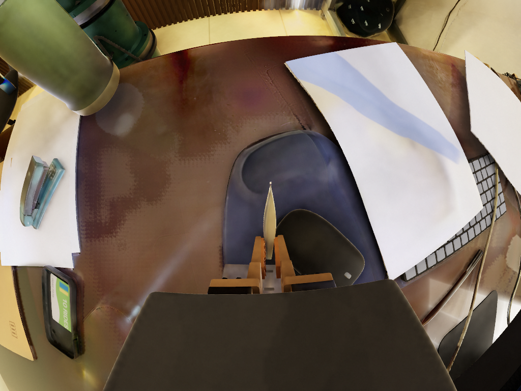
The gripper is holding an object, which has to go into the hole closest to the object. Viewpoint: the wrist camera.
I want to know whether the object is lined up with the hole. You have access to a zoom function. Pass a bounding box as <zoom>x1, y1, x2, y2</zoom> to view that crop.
<zoom>220, 210, 320, 310</zoom>
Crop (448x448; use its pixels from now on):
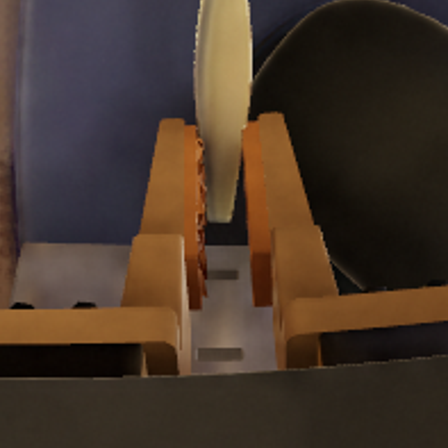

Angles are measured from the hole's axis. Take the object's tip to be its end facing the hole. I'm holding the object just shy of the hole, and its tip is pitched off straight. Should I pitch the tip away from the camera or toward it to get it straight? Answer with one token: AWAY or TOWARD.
TOWARD

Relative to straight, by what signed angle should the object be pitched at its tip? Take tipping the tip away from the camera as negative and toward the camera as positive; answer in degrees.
+5.6°

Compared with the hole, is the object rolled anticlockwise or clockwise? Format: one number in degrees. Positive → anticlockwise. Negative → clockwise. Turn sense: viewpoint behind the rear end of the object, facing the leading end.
-1.2
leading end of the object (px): (219, 219)
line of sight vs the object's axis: 47.2 degrees
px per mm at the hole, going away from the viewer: 3.3

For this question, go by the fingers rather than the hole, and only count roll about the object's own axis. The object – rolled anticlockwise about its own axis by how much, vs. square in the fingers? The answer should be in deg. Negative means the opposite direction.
-1.5
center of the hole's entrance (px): (217, 274)
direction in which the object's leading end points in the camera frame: [0.00, 0.89, 0.45]
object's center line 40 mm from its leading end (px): (223, 39)
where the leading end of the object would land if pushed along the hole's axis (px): (217, 275)
